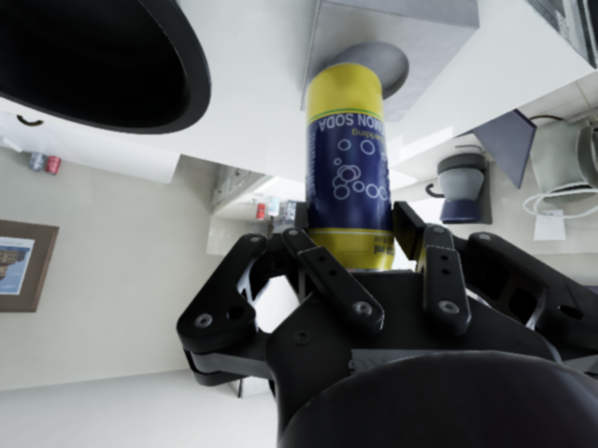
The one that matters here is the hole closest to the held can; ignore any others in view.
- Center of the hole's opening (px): (364, 78)
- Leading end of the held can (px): (342, 88)
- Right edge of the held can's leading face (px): (375, 84)
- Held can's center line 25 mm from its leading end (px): (343, 116)
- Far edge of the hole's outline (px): (362, 105)
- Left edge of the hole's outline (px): (323, 82)
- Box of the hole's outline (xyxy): [323, 40, 409, 105]
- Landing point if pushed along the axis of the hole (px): (342, 84)
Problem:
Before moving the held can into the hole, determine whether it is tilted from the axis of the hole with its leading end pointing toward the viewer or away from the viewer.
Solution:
Away
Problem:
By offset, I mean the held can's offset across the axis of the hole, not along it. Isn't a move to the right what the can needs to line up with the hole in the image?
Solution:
Yes
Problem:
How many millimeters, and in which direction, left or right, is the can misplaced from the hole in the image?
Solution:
17 mm, left
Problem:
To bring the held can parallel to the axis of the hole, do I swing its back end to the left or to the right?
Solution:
Left
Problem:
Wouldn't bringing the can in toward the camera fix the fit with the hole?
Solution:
Yes
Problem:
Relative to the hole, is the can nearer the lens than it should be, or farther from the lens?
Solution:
Farther
